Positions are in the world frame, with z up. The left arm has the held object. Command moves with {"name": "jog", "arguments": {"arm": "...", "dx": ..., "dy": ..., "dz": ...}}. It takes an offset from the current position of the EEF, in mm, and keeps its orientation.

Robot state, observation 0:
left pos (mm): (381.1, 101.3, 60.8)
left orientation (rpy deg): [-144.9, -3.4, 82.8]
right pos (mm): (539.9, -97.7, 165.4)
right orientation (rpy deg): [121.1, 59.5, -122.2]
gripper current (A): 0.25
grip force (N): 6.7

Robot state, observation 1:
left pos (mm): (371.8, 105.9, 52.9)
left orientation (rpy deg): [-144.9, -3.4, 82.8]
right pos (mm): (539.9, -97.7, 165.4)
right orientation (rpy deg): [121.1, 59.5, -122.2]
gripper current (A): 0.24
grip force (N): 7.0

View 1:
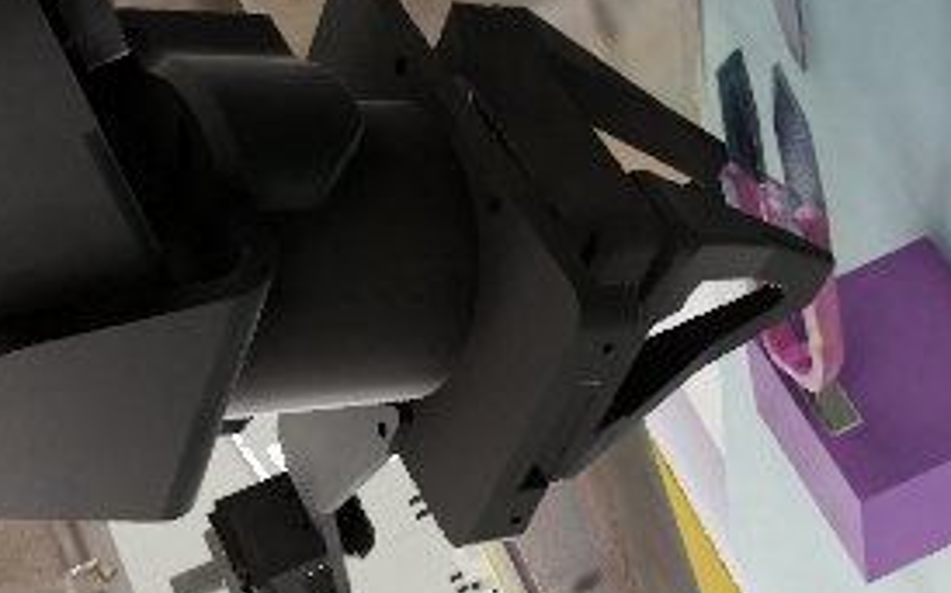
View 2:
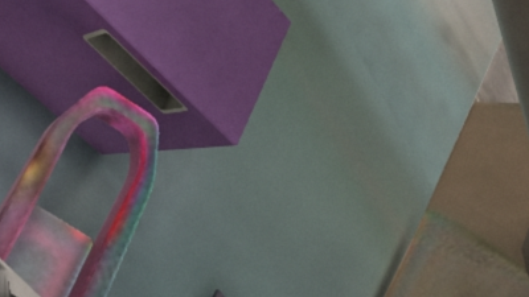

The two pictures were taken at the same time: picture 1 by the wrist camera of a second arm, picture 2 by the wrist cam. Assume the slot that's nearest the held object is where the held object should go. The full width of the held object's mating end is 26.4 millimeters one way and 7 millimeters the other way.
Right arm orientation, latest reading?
[121.1, 59.5, -122.2]

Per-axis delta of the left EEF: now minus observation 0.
(-9.3, 4.6, -7.9)
